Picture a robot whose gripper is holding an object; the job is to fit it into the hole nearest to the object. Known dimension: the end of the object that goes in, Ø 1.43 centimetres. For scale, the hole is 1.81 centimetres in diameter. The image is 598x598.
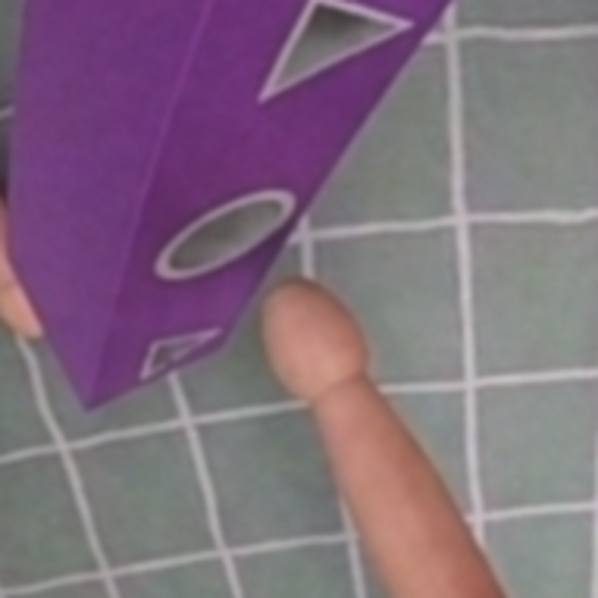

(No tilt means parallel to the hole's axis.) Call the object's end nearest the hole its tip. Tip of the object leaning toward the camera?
No
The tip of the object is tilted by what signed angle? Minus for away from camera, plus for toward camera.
-5°
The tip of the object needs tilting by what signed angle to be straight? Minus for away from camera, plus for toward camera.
+5°
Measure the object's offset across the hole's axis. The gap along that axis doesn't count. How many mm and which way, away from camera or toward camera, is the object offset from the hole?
8.5 mm away from the camera.
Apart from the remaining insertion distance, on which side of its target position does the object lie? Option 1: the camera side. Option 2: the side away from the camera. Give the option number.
2
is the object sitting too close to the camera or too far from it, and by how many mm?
too far from the camera, 8.5 mm
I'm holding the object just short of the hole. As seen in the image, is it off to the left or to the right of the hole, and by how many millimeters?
To the right, 3.9 mm
